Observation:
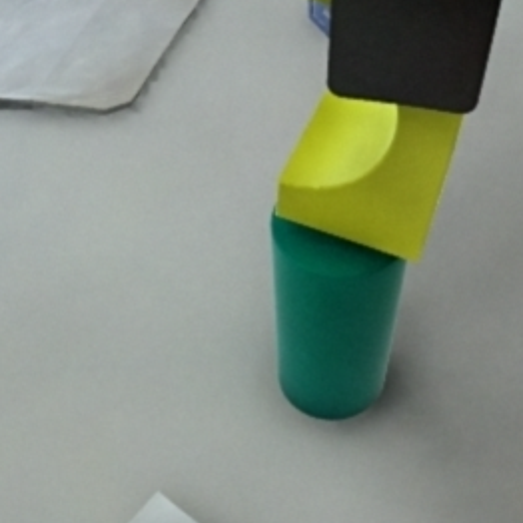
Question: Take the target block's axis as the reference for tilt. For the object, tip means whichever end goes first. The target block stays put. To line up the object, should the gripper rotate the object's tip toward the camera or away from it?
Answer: Rotate the tip 2° toward the camera.

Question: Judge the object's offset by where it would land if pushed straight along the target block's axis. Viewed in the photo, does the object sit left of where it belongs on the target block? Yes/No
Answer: No

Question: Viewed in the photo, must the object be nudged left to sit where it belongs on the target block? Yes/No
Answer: Yes

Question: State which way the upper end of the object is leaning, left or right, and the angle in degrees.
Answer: Right, 4 degrees

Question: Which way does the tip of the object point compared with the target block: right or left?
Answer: Left

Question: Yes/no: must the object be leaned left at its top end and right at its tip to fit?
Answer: yes

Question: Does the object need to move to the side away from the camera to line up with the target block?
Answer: No

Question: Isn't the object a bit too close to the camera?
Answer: No
